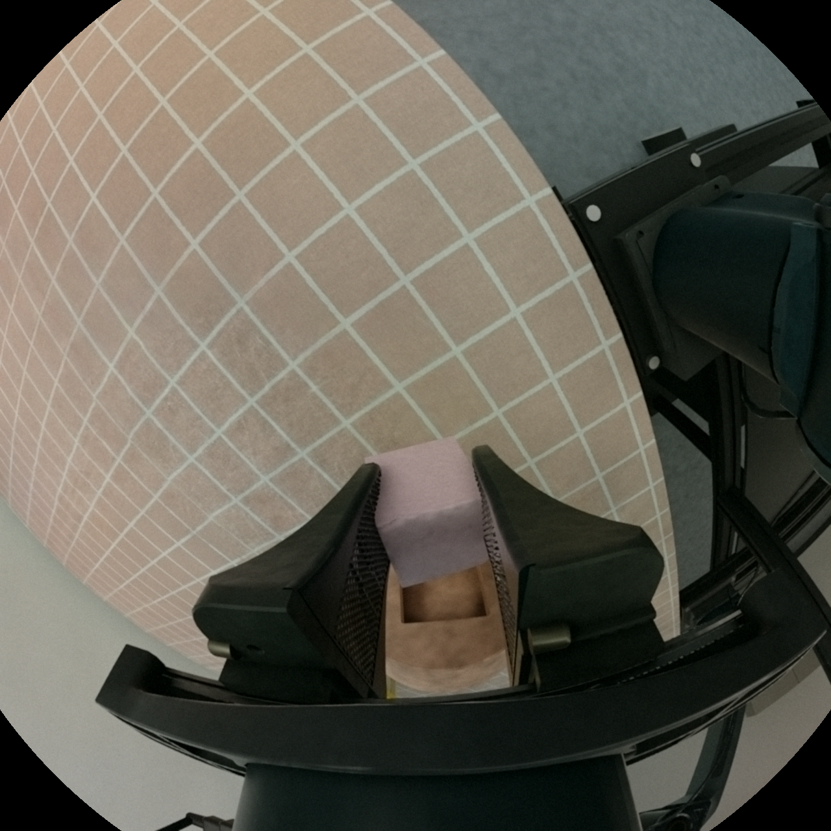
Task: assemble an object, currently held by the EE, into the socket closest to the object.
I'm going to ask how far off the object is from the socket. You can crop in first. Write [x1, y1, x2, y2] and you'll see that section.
[310, 440, 590, 720]
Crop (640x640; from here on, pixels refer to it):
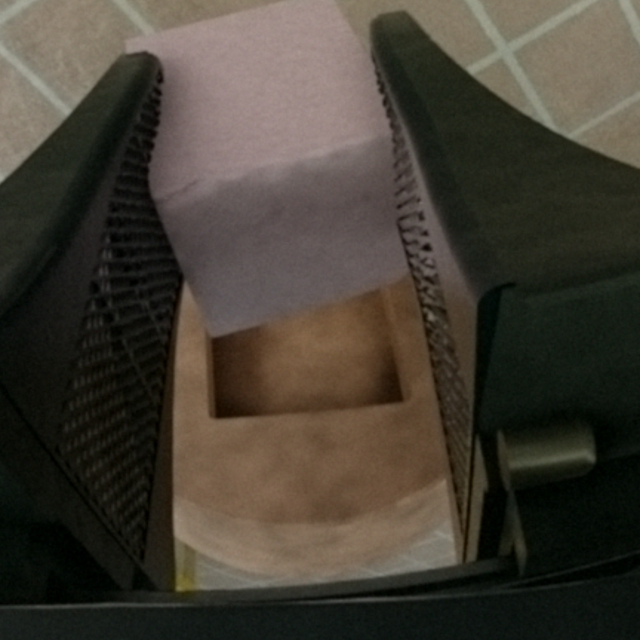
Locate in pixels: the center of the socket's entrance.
(299, 327)
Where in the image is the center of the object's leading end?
(288, 228)
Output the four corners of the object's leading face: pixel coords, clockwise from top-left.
(171, 187), (358, 133), (428, 274), (201, 343)
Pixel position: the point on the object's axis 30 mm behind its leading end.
(254, 89)
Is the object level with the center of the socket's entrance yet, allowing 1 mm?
no
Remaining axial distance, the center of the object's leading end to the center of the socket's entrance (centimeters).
2.94 cm
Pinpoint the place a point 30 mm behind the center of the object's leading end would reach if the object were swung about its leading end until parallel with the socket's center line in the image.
(275, 88)
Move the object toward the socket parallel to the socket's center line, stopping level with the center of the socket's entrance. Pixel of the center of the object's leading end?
(298, 327)
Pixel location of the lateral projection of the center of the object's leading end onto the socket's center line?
(290, 229)
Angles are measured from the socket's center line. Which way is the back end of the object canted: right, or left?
It's canted left.
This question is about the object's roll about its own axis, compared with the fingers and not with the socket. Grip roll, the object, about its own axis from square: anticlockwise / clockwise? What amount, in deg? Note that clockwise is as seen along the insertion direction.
anticlockwise, 11 deg
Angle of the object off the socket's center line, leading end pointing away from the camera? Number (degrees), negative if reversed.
-1
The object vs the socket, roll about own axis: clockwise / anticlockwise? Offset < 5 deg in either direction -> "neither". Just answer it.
anticlockwise
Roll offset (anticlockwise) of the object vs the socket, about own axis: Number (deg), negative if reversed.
10
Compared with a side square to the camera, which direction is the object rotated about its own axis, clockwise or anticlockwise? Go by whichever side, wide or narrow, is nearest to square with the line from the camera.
anticlockwise
